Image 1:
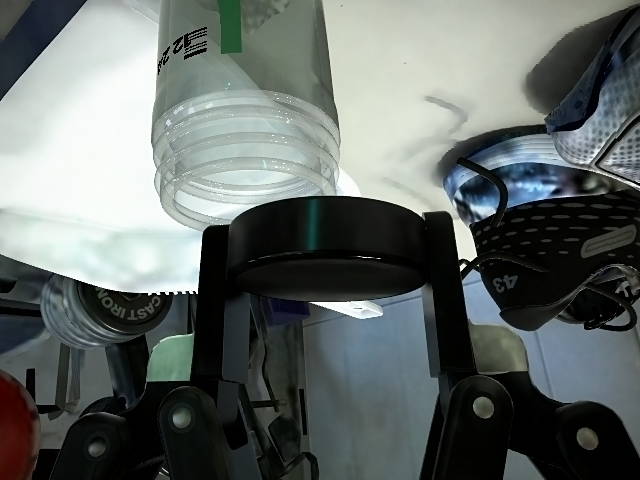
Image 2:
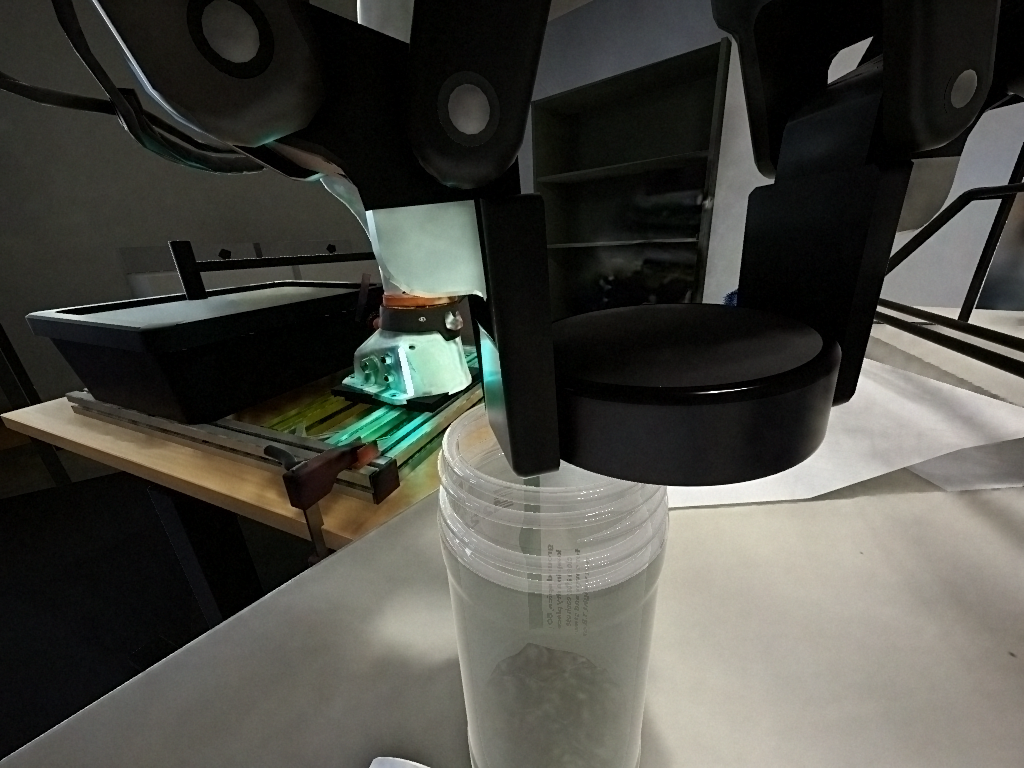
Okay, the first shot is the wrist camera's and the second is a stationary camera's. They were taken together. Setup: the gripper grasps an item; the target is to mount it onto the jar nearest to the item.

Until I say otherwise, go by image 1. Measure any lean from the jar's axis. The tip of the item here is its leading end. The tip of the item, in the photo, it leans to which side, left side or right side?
right
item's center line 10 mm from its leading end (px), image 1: [328, 272]
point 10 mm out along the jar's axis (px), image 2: [548, 382]
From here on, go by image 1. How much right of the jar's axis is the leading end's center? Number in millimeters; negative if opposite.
+19.0
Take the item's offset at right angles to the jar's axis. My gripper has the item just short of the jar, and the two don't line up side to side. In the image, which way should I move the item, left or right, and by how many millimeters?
Left, 19.0 mm
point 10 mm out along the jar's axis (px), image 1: [252, 245]
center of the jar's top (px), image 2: [549, 429]
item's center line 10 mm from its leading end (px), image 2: [655, 350]
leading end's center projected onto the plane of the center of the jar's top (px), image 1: [325, 211]
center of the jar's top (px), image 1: [250, 207]
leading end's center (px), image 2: [654, 401]
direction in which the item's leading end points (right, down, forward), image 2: [0.12, 0.92, 0.38]
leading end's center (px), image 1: [327, 234]
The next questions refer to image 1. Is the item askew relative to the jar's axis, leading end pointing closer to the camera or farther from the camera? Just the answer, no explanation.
closer
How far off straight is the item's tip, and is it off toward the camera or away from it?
2°, toward the camera
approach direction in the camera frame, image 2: [0.04, 0.93, 0.35]
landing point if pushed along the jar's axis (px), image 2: [651, 433]
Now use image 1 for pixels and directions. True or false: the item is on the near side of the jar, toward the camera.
False
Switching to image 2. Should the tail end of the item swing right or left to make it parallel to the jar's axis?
right
